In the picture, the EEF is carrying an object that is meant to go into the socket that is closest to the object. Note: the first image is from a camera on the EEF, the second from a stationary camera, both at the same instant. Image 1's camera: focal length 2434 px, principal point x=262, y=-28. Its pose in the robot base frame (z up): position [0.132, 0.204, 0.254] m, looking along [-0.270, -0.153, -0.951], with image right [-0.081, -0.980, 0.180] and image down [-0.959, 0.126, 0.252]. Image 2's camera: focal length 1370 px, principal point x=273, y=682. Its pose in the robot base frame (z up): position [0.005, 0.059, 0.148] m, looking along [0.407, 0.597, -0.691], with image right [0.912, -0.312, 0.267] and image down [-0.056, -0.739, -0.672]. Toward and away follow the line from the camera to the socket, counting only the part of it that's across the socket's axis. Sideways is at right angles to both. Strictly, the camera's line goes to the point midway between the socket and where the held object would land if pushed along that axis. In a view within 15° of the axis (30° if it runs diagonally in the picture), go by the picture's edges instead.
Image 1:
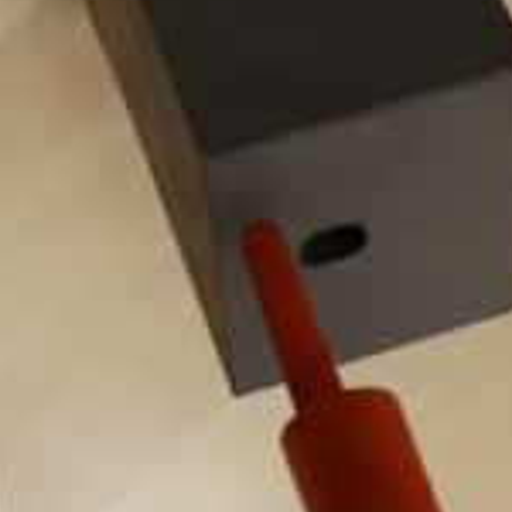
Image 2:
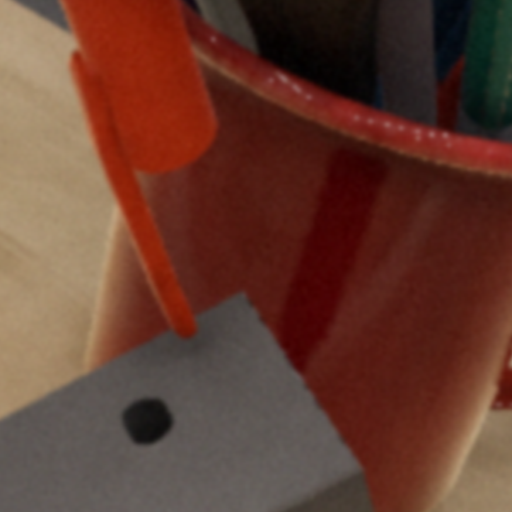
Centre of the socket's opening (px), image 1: x=333, y=244
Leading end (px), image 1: x=255, y=226
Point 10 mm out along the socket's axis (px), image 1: x=372, y=338
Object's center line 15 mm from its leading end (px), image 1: x=311, y=375
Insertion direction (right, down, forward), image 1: [-0.31, -0.70, 0.64]
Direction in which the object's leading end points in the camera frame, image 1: [-0.29, -0.71, 0.65]
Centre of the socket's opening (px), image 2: x=147, y=420
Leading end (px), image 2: x=186, y=332
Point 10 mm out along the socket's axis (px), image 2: x=118, y=358
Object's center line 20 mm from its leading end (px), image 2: x=127, y=187
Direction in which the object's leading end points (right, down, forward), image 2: [0.22, 0.47, 0.86]
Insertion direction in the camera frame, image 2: [0.22, 0.45, 0.86]
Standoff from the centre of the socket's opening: 2 mm
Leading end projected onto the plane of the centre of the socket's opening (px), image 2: x=190, y=342
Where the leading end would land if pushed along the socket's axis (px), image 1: x=249, y=211

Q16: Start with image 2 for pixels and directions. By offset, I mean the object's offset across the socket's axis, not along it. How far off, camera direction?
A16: 8 mm too far from the camera.

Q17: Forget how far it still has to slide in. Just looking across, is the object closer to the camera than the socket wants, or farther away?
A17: farther away
